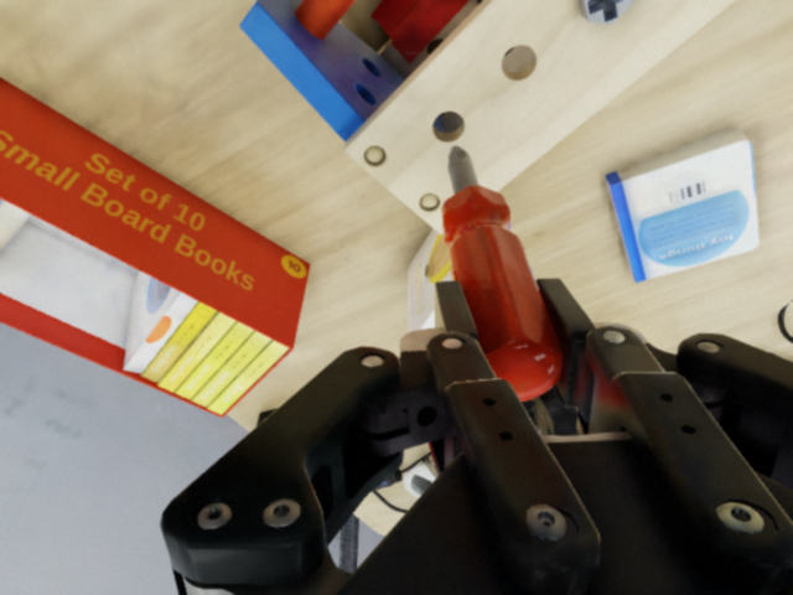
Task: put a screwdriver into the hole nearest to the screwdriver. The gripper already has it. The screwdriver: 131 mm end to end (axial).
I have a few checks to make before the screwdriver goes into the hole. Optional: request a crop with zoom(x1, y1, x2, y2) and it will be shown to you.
zoom(390, 100, 520, 230)
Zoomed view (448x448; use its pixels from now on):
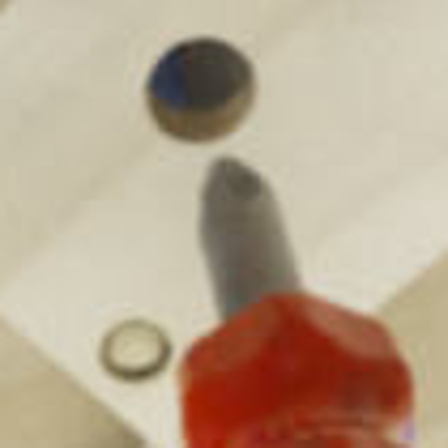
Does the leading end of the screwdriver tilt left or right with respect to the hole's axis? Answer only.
left
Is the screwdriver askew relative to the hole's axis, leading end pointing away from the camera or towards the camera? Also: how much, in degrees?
away, 1°
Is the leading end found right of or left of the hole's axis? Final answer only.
right
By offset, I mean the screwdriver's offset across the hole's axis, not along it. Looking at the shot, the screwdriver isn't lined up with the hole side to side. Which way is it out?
Right
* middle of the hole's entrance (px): [201, 92]
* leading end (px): [224, 169]
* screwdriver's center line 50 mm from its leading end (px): [283, 381]
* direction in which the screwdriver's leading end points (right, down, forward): [-0.04, -0.65, 0.76]
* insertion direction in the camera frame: [0.01, -0.67, 0.75]
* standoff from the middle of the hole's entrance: 22 mm
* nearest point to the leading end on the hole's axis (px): [211, 170]
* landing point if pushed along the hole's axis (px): [213, 91]
